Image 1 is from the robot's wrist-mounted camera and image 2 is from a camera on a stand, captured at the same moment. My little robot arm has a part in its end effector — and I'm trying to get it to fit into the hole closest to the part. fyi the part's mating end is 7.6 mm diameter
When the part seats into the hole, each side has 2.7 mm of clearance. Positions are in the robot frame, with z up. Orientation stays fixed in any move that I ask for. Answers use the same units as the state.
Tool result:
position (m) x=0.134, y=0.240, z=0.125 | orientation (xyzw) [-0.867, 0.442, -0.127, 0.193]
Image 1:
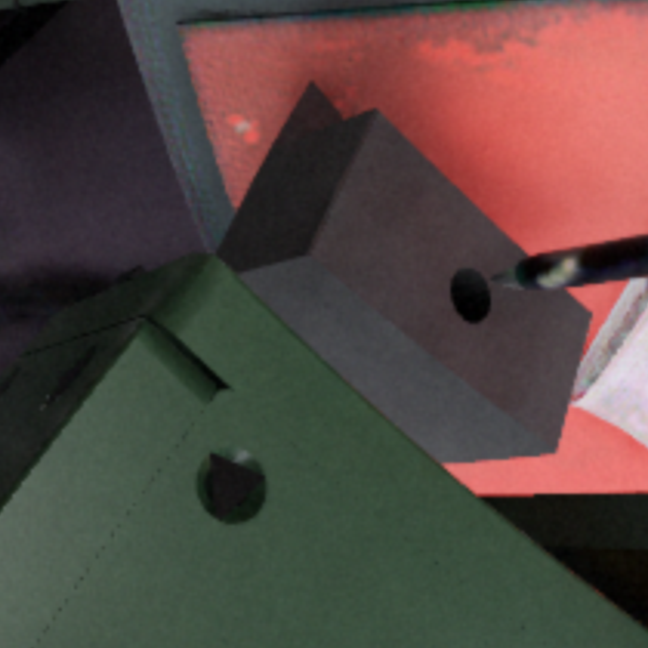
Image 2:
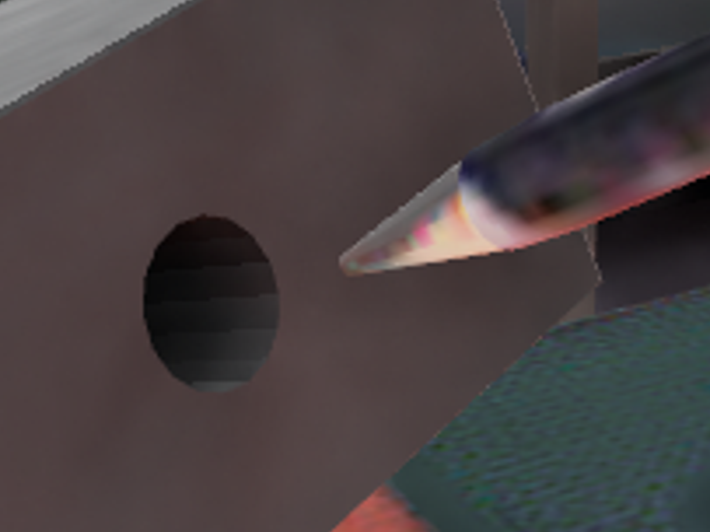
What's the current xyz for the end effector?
x=0.134, y=0.240, z=0.125
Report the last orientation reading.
[-0.867, 0.442, -0.127, 0.193]
